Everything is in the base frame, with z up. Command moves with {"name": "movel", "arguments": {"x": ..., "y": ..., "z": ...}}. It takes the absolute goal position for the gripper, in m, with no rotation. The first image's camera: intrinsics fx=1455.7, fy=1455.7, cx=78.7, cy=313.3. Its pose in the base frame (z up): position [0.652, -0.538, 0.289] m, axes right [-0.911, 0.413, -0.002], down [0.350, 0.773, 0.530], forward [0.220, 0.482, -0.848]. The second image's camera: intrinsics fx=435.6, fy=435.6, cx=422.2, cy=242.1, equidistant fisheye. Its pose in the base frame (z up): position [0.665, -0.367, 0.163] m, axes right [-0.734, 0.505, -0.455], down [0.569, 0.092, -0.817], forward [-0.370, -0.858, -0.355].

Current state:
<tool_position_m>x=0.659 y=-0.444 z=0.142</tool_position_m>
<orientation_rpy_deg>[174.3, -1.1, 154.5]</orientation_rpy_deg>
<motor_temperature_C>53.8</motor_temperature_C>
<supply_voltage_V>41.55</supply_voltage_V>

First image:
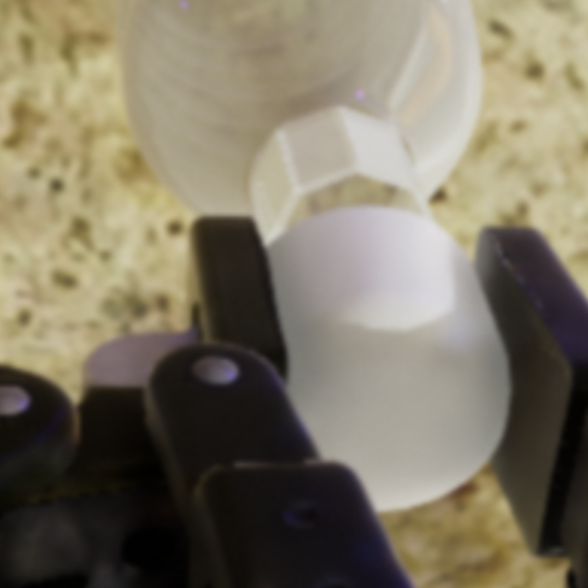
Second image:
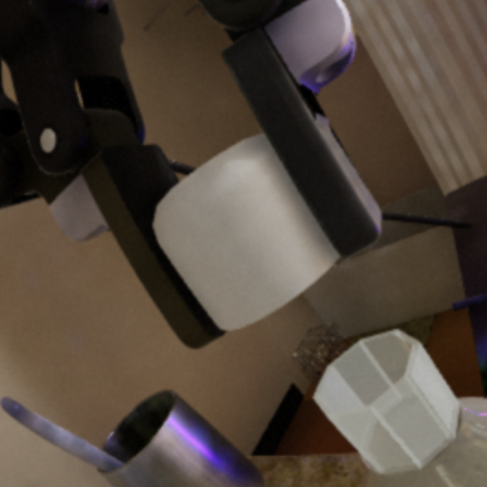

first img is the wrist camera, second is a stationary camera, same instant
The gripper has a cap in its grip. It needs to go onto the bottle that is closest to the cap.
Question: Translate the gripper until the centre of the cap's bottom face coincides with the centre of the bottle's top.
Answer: {"name": "movel", "arguments": {"x": 0.657, "y": -0.440, "z": 0.120}}
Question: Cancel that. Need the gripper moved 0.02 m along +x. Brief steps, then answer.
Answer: Now at x=0.659 y=-0.444 z=0.142
Move by x=0.020 y=0.000 z=0.000
x: 0.659 + 0.020 = 0.679
y: -0.444 + 0.000 = -0.444
z: 0.142 + 0.000 = 0.142
Final answer: {"name": "movel", "arguments": {"x": 0.679, "y": -0.444, "z": 0.142}}
